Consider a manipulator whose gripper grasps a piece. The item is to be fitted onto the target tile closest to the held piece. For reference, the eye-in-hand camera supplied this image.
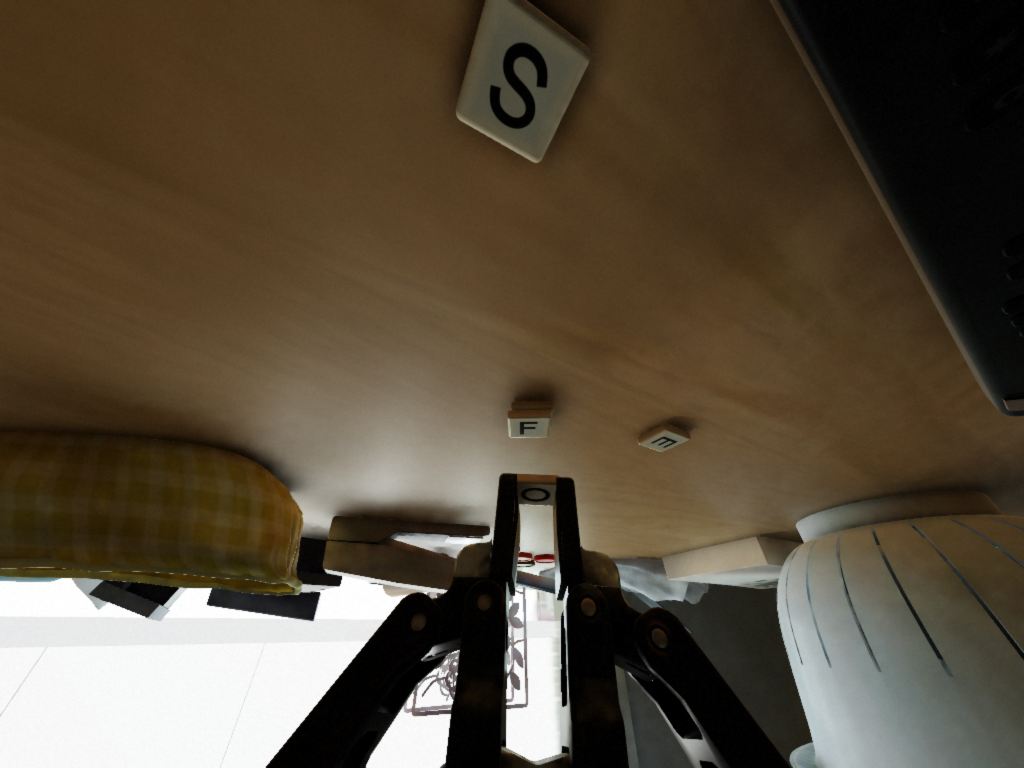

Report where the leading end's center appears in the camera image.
(535, 485)

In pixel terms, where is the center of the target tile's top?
(528, 428)

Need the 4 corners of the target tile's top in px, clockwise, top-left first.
(507, 417), (551, 416), (548, 438), (508, 438)

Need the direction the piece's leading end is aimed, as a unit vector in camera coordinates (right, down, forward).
[0.06, -0.67, 0.74]

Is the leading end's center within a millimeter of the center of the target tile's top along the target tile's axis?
No

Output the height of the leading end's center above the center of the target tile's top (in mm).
24

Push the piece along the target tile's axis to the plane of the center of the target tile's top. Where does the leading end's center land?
(533, 433)

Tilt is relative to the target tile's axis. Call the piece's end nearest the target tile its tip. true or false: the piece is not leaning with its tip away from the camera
false

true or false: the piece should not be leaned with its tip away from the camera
true

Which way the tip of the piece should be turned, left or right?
It should be turned to the left.

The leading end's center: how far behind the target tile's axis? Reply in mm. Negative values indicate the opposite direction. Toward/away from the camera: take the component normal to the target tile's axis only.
5
